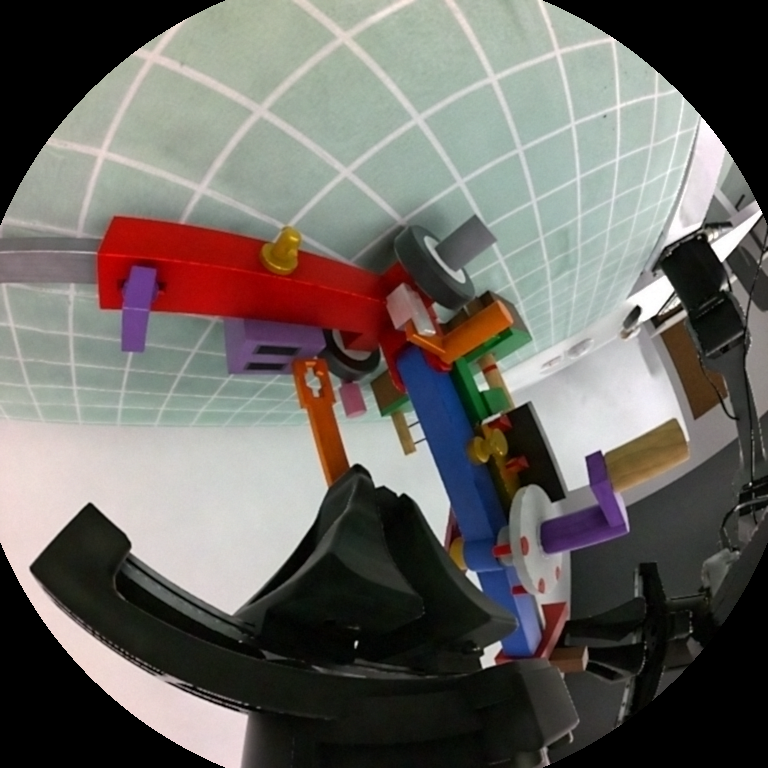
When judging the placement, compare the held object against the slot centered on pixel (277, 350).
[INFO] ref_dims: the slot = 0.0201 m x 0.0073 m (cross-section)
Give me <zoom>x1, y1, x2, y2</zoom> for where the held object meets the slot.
<zoom>210, 310, 390, 490</zoom>
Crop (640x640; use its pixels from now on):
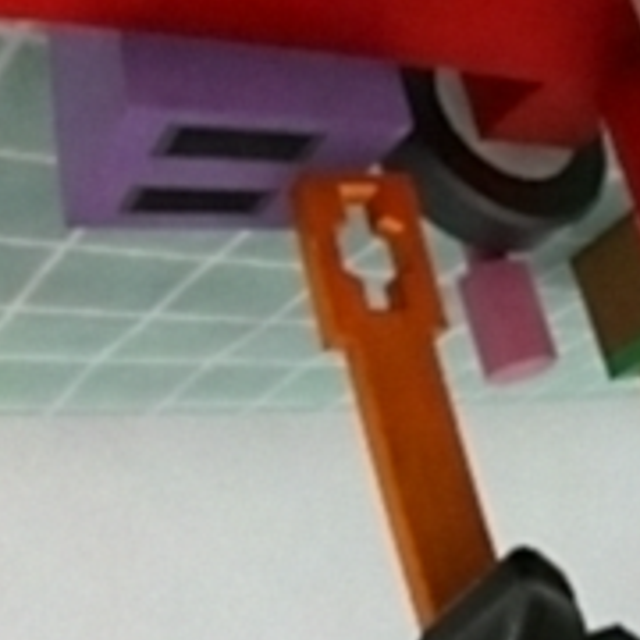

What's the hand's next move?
Twist the held object 5° clockwise, as seen from its tail end. Move the held object 13.8 mm left and 12.9 mm toward the camera. Then push it straight in.

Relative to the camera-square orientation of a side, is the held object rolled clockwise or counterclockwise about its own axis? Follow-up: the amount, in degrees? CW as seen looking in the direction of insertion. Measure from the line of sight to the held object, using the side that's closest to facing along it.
clockwise, 30°

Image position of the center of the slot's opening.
[239, 144]

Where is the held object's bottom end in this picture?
[348, 181]

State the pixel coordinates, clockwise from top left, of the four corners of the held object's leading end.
[298, 171], [409, 173], [394, 190], [285, 189]

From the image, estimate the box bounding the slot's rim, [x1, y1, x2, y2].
[162, 126, 315, 161]

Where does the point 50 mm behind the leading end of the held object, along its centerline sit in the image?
[436, 517]

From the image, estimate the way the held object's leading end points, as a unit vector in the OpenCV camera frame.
[-0.31, -0.90, 0.31]

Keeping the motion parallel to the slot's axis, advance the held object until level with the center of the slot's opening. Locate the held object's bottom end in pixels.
[344, 164]

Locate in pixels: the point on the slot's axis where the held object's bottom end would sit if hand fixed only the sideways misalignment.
[243, 163]

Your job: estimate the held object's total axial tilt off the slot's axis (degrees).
1°

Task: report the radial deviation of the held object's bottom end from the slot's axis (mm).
18.9 mm
